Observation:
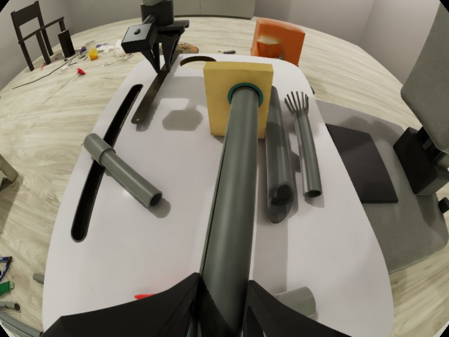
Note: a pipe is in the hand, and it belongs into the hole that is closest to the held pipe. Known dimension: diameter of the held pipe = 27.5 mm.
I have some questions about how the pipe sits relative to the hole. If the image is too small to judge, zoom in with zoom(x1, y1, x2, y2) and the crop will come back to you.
zoom(190, 60, 300, 170)
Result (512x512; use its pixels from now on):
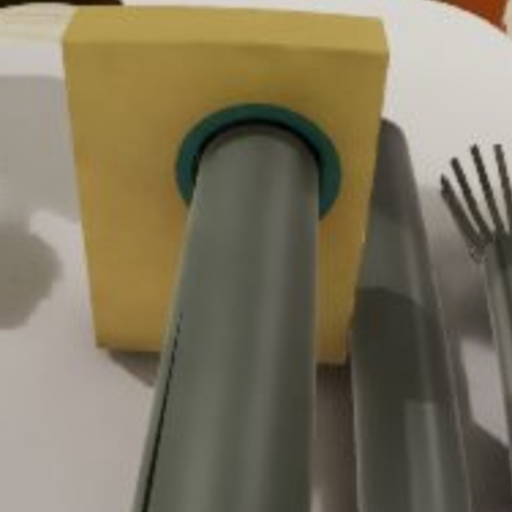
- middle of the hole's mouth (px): (258, 175)
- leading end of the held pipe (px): (258, 175)
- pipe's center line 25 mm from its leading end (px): (252, 236)
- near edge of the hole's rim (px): (261, 118)
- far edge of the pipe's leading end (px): (254, 222)
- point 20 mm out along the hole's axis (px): (254, 224)
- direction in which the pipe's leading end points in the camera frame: [0.13, -0.79, 0.59]
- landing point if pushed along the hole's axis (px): (258, 169)

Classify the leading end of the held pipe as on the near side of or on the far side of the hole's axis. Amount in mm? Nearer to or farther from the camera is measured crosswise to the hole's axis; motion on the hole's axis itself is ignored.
2 mm to the near side

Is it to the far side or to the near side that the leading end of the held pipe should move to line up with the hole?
far side

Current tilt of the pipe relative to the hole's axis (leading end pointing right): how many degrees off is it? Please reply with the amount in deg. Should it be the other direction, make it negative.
1
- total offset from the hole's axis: 2 mm
